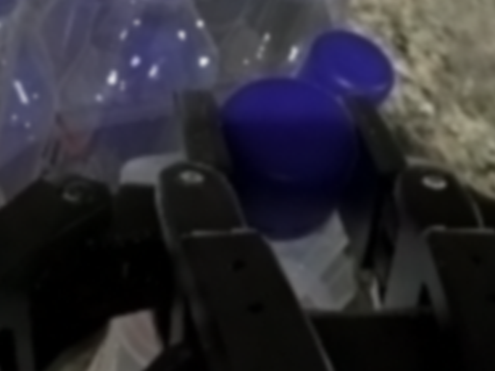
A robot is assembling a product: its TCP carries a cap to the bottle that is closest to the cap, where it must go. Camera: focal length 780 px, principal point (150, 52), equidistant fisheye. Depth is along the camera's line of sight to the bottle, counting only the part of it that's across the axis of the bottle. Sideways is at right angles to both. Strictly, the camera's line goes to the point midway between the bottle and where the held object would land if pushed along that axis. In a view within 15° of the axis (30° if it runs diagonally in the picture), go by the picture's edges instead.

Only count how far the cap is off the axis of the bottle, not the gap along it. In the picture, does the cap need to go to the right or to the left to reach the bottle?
It needs to go to the right.
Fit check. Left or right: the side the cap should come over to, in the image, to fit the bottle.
Right
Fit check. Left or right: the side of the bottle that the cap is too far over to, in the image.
Left
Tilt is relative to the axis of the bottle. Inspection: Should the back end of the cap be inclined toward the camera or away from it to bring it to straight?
The back end should be inclined 10° away from the camera.
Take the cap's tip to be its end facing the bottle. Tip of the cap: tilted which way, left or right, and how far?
9° to the right
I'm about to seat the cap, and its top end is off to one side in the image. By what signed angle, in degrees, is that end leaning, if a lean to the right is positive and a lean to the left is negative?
-9°
